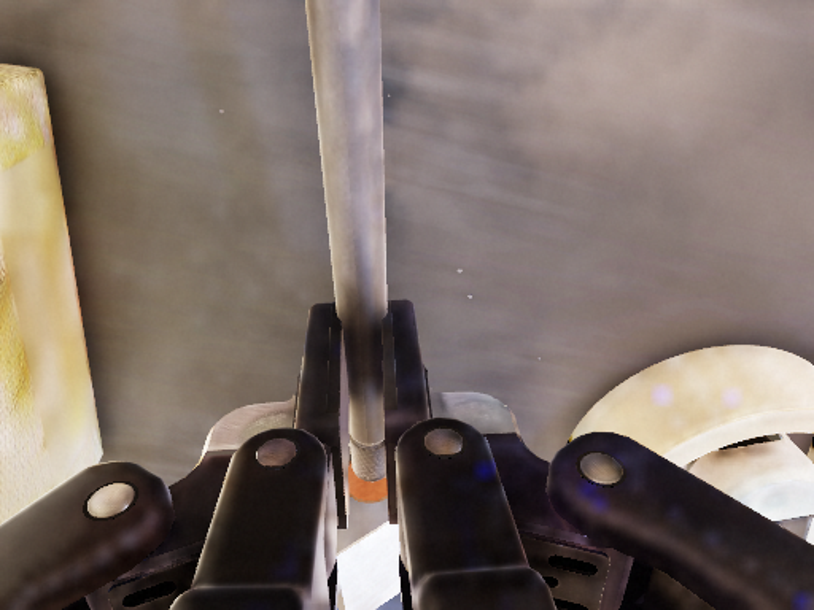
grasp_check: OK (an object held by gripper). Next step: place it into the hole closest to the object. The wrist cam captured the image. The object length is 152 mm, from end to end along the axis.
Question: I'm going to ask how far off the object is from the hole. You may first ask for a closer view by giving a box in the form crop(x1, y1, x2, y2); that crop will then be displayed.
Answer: crop(310, 330, 470, 490)
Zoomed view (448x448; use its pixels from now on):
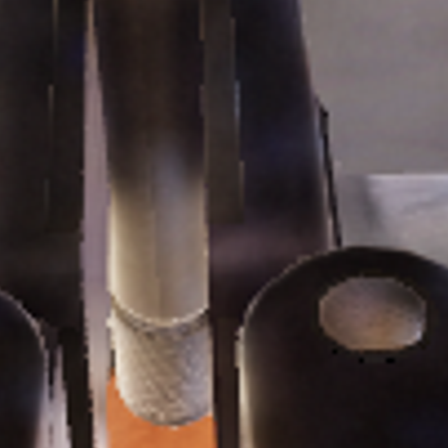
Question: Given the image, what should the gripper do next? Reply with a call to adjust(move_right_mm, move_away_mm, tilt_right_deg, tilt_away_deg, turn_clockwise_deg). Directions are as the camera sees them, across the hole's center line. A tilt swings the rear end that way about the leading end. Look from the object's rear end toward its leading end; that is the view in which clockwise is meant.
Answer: adjust(-0.4, 0.3, -1, 0, 0)
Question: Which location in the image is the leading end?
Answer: [172, 386]
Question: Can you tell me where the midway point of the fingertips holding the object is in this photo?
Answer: [152, 35]
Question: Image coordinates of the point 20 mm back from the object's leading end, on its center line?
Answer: [163, 240]
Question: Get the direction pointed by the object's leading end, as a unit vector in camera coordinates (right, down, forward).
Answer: [-0.01, 0.74, 0.67]
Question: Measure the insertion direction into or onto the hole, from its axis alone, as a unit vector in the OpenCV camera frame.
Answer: [0.01, 0.75, 0.67]
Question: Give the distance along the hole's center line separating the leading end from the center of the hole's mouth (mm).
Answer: 4.6
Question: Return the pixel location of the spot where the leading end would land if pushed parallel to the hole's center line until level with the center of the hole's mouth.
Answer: [174, 416]
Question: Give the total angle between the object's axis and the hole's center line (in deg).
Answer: 1
